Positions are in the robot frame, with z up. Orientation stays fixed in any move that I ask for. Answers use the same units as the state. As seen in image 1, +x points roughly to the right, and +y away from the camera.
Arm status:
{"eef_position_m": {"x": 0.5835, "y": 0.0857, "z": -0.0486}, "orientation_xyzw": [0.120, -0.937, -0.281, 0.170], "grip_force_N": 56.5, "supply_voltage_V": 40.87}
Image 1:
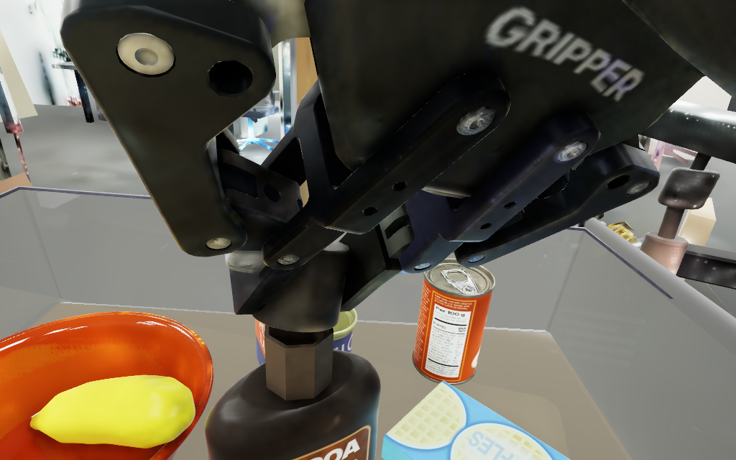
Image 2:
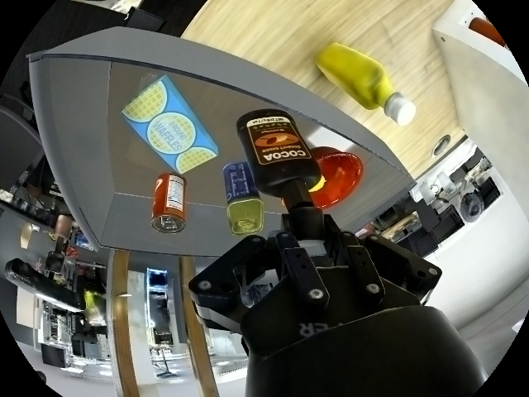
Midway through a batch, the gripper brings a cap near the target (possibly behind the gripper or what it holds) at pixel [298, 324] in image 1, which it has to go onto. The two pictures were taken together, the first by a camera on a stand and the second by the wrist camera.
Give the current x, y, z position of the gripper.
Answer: {"x": 0.5835, "y": 0.0857, "z": -0.0486}

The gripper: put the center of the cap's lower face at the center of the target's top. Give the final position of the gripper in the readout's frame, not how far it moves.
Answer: {"x": 0.5848, "y": 0.0868, "z": -0.0535}
